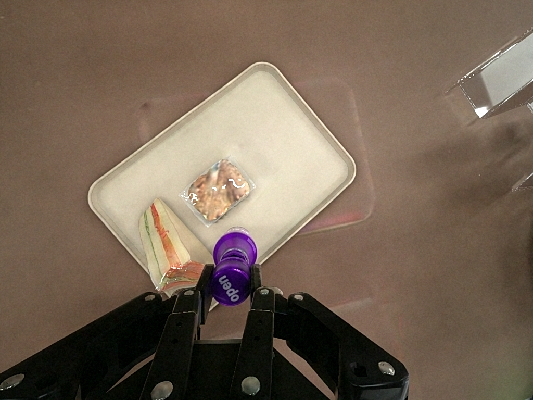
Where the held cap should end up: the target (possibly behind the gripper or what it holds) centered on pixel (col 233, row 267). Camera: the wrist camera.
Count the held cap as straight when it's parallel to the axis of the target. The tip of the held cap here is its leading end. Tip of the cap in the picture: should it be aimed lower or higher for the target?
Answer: lower

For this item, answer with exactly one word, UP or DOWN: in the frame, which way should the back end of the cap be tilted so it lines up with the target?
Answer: UP

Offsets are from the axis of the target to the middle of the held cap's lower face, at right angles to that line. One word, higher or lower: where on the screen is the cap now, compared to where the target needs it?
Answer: lower

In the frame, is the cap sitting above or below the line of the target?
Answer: Below

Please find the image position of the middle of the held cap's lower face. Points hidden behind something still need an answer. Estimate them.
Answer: x=232, y=275

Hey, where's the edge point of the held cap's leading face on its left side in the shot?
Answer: x=213, y=275

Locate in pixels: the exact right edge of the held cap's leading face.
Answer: x=252, y=275

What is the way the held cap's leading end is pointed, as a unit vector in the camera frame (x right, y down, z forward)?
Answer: [-0.07, -0.13, 0.99]

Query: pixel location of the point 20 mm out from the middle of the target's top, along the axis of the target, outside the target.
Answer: x=232, y=273

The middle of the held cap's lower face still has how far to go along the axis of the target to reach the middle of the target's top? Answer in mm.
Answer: Unclear from nearly end-on: roughly 9 to 29 mm. A side view would help.

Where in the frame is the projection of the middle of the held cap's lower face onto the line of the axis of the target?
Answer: x=232, y=272

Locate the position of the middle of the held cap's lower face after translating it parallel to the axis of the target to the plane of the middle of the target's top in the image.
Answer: x=233, y=269
